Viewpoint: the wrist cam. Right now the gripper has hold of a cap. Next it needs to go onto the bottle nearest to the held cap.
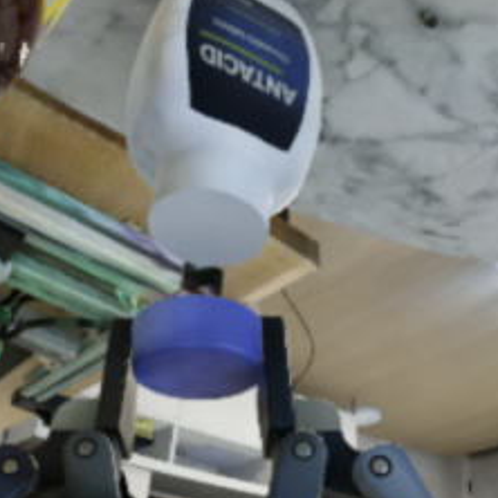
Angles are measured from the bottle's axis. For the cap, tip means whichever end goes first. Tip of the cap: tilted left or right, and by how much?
Left by 6°

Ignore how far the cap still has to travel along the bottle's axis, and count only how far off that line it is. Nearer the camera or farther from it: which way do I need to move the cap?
Nearer the camera.

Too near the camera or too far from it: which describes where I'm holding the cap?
Too far from it.

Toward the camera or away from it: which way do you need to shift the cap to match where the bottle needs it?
Toward

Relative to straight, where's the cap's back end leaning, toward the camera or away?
It's leaning toward the camera.

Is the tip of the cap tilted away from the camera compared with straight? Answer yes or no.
yes
